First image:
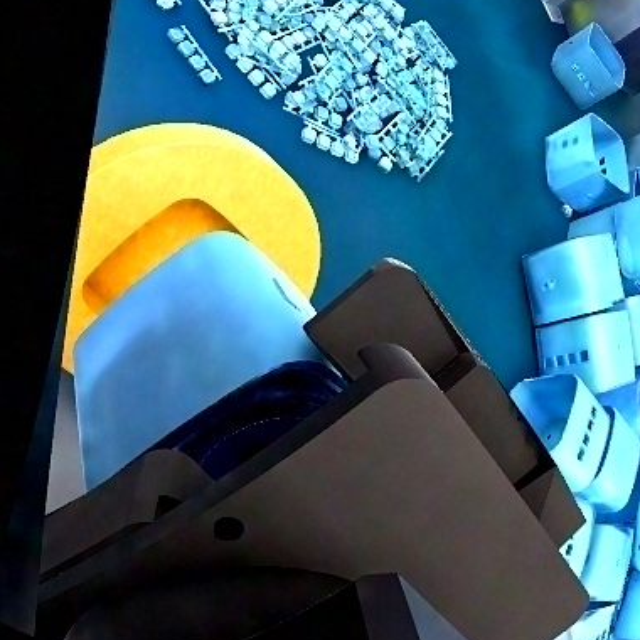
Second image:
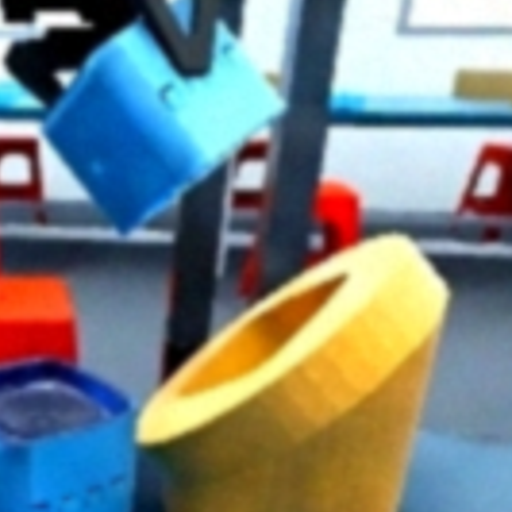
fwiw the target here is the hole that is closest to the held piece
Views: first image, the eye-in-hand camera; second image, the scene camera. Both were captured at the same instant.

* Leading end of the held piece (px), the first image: (203, 345)
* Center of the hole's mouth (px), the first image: (180, 287)
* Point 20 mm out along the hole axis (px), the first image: (190, 312)
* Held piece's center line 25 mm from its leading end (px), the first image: (222, 394)
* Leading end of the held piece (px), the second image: (201, 176)
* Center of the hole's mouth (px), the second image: (257, 338)
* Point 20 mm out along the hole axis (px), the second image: (229, 304)
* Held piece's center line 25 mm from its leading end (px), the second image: (167, 133)
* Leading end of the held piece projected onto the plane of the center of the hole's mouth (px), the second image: (303, 299)
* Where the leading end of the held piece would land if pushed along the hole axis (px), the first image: (160, 241)
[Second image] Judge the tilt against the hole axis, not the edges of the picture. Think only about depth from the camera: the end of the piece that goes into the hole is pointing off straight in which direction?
Toward the camera
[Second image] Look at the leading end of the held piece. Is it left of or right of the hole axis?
Right
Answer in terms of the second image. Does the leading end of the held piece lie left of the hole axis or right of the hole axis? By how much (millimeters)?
25.9 mm right
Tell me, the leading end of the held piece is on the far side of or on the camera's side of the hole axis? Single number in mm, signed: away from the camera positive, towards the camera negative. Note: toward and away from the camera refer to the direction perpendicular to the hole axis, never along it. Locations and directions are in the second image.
9.3
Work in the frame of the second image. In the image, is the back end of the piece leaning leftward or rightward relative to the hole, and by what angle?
Rightward, 2°
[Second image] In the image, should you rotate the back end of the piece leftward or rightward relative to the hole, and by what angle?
Leftward, 2°
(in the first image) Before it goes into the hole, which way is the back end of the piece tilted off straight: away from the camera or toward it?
The back end is tilted 2° toward the camera.
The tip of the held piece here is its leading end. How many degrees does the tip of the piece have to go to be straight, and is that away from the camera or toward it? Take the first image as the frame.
2°, toward the camera
